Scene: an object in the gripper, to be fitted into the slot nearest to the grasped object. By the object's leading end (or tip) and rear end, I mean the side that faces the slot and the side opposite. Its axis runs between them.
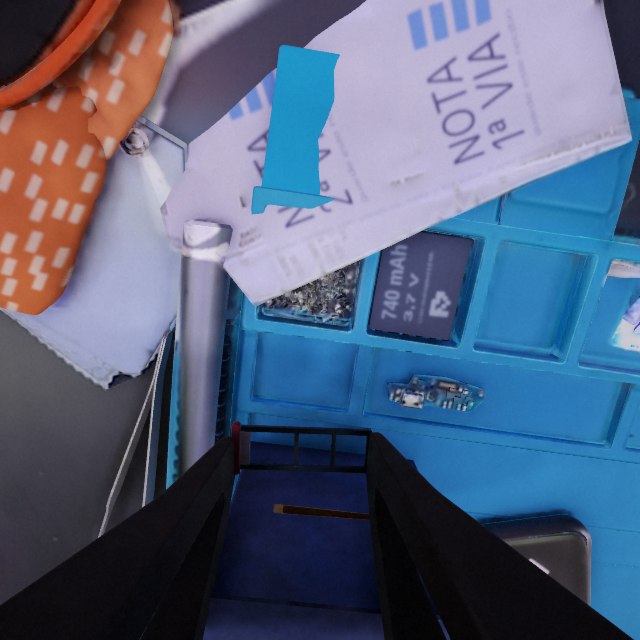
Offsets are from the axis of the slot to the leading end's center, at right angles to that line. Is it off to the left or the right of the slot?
left

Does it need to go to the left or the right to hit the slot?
right

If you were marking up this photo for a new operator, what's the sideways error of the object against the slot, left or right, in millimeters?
Left, 16.2 mm

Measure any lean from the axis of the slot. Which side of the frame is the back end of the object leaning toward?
Left

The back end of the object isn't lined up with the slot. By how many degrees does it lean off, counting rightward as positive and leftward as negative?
-5.4°

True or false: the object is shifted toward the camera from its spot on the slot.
True
